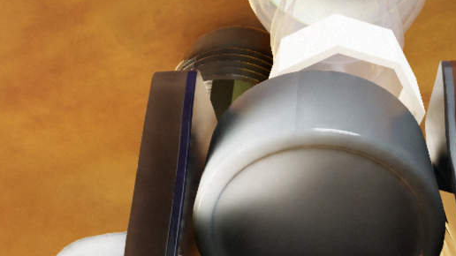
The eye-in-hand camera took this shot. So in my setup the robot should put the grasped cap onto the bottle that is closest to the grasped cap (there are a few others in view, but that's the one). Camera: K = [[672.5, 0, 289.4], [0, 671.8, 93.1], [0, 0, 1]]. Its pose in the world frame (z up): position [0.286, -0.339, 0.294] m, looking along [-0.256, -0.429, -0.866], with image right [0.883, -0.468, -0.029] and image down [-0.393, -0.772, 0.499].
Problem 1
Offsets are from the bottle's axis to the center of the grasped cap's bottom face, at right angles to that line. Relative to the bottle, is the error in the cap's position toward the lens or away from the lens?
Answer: Toward the lens

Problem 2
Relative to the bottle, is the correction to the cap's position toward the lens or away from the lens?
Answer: Away from the lens

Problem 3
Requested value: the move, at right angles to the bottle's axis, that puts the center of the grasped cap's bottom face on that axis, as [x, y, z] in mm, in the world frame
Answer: [3.3, -3.7, 0.0]

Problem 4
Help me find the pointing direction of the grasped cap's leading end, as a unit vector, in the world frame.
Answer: [0.00, 0.00, -1.00]

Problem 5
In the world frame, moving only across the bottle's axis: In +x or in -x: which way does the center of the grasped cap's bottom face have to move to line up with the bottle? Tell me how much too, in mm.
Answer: 3 mm +x

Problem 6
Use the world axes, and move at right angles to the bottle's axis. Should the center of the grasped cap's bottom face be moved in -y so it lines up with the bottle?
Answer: Yes
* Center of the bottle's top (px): [342, 118]
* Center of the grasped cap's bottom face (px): [317, 163]
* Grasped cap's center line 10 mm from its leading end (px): [317, 203]
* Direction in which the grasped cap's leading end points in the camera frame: [0.03, -0.50, 0.87]
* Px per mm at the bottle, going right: 5.5

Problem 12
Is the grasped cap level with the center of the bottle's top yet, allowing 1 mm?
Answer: No
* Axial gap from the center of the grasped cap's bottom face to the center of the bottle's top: 17 mm
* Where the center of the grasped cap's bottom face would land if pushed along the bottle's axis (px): [316, 109]
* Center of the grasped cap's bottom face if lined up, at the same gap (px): [345, 172]
